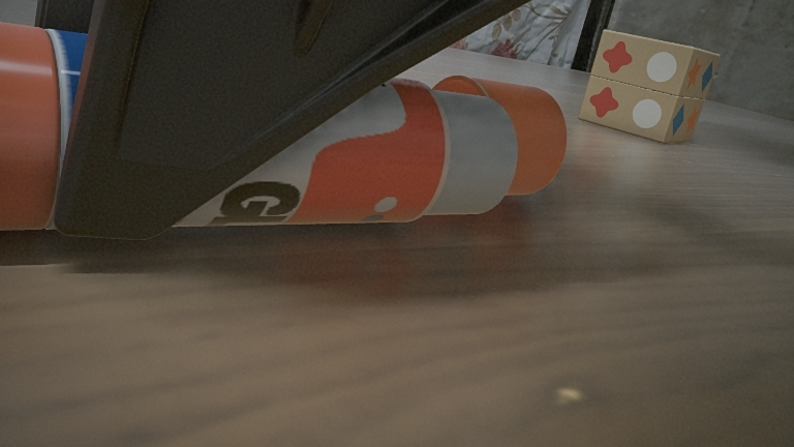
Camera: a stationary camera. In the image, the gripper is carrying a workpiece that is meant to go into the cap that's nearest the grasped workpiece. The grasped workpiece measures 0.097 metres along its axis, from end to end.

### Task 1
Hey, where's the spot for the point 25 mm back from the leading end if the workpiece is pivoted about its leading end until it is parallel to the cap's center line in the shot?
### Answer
(374, 150)
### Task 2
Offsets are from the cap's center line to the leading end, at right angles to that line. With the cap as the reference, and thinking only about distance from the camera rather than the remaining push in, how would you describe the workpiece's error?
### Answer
Closer to the camera than the target
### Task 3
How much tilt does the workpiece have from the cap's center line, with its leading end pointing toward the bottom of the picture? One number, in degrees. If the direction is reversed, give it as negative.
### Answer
0
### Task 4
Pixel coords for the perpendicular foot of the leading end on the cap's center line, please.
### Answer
(428, 134)
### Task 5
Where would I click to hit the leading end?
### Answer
(474, 155)
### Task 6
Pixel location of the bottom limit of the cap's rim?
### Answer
(447, 191)
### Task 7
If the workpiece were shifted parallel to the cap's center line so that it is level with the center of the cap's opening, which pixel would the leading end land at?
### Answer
(497, 156)
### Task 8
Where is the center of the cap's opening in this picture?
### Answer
(450, 135)
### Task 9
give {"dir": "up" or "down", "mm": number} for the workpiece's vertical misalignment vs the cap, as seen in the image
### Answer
{"dir": "down", "mm": 3.9}
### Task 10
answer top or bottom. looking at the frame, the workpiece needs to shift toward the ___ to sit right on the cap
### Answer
top
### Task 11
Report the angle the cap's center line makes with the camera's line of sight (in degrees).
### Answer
49
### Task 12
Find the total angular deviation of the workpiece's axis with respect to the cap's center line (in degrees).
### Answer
0
